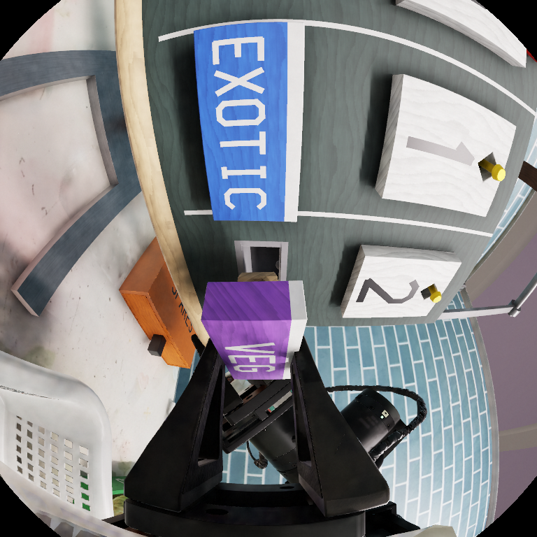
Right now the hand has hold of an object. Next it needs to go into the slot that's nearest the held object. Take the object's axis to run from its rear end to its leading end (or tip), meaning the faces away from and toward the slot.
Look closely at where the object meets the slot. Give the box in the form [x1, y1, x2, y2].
[160, 210, 370, 420]
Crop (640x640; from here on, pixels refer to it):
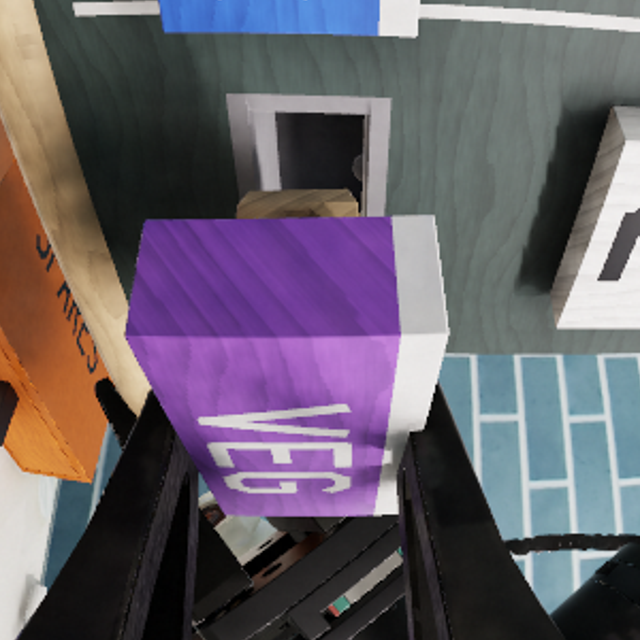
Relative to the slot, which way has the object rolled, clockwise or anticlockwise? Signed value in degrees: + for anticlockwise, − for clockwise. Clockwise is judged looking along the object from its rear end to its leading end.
0
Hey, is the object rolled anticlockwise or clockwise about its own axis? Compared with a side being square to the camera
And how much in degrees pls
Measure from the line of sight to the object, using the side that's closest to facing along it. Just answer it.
anticlockwise, 3 deg
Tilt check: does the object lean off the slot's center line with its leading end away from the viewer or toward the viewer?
toward
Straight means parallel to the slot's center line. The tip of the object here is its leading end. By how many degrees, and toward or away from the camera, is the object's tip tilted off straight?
5 degrees, toward the camera.
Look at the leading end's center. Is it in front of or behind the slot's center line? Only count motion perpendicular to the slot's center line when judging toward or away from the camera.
in front
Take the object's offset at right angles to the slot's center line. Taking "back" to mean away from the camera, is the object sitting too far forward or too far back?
too far forward
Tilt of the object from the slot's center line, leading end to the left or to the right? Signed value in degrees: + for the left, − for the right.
5
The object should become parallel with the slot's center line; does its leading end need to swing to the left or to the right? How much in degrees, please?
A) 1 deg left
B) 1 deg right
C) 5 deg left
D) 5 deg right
D
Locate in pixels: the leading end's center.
[303, 258]
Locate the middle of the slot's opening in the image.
[311, 200]
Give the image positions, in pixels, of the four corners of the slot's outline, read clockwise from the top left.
[250, 112], [368, 115], [362, 272], [267, 267]
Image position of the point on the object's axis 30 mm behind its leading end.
[302, 419]
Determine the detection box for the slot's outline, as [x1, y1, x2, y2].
[250, 112, 368, 272]
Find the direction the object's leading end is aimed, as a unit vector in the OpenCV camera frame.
[-0.01, -0.75, 0.66]
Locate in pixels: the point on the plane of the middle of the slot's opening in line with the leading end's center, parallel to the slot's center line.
[311, 193]
